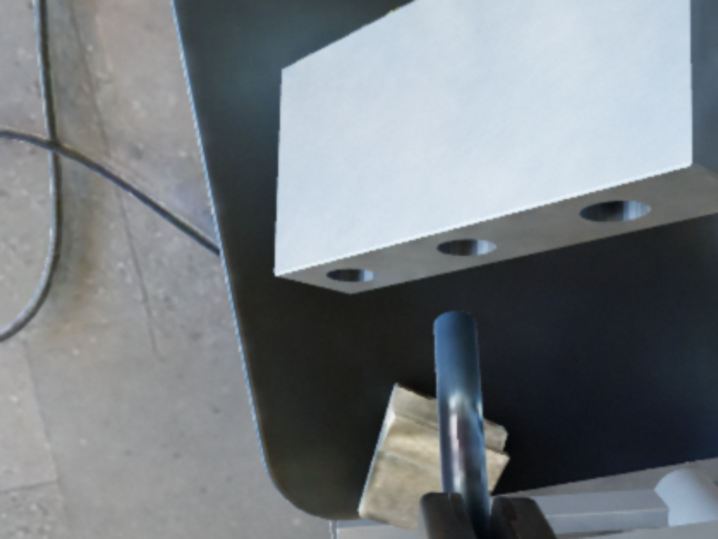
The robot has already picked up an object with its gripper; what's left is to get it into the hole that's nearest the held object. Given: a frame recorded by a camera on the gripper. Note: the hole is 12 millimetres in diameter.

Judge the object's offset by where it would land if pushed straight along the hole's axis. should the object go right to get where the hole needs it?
yes
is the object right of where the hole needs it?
no
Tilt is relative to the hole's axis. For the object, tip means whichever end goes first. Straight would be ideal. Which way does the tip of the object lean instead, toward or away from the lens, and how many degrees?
Away from the lens, 25°
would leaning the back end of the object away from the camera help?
yes
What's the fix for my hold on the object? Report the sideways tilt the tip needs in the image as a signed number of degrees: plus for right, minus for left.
3°
